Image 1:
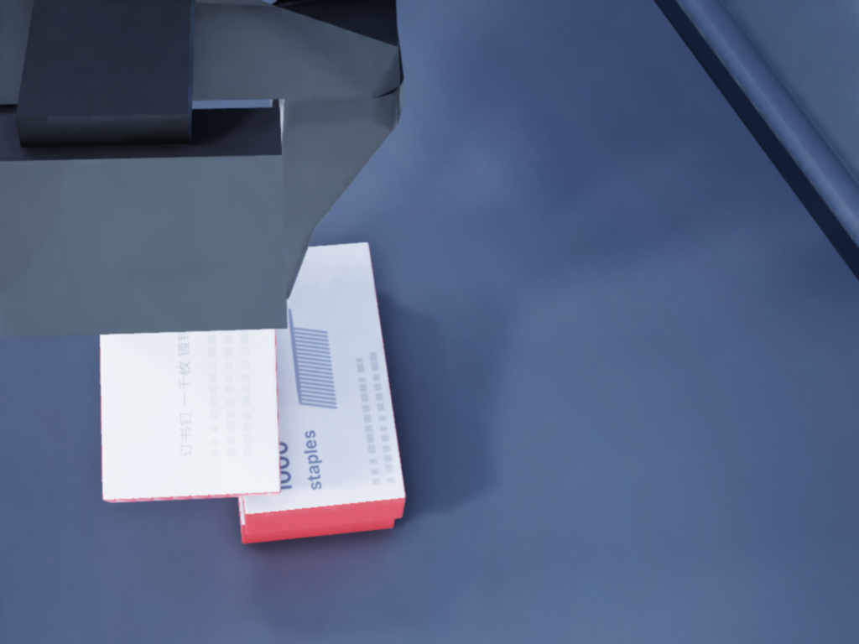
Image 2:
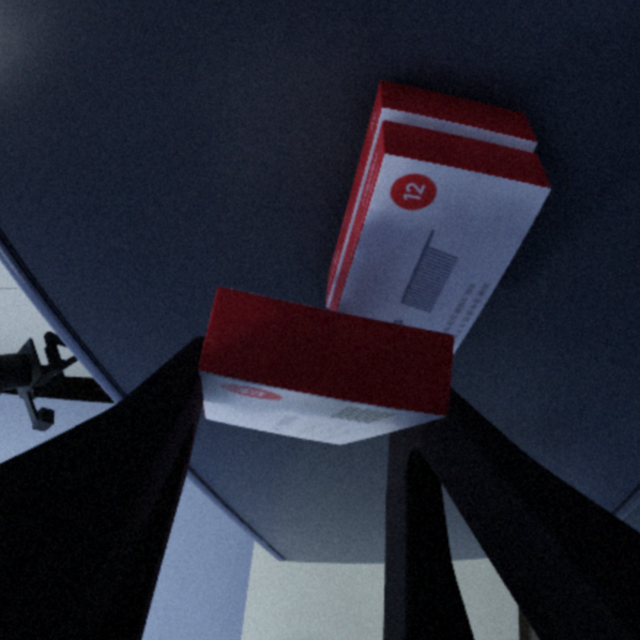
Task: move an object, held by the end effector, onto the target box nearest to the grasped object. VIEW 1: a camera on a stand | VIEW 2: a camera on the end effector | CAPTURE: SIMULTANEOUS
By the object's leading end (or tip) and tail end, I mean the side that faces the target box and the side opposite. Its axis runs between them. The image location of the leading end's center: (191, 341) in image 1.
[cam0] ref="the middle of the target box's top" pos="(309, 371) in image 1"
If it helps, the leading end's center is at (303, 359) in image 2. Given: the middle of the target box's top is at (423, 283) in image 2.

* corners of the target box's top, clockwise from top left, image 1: (218, 251), (369, 239), (408, 499), (243, 516)
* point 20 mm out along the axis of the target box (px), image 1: (311, 331)
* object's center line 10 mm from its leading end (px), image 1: (188, 335)
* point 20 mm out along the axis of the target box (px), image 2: (428, 354)
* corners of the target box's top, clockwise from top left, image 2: (382, 152), (555, 188), (446, 367), (322, 350)
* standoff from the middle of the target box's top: 24 mm
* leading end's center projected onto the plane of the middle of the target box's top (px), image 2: (312, 272)
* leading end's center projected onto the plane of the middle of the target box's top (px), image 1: (197, 389)

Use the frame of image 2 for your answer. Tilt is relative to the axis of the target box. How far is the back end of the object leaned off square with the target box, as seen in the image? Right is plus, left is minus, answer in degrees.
-6°

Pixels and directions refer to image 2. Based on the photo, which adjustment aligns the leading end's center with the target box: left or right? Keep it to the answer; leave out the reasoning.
right

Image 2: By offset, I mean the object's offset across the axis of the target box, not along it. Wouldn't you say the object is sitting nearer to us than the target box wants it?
Yes

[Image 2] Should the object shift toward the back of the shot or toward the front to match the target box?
Toward the back

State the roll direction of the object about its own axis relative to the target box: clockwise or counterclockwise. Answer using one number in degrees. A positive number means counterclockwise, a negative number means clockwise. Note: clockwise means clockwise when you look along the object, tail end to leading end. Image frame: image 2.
-4

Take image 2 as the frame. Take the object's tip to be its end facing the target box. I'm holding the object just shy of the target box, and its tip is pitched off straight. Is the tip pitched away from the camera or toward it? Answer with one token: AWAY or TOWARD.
TOWARD

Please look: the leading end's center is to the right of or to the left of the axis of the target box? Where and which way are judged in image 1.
left
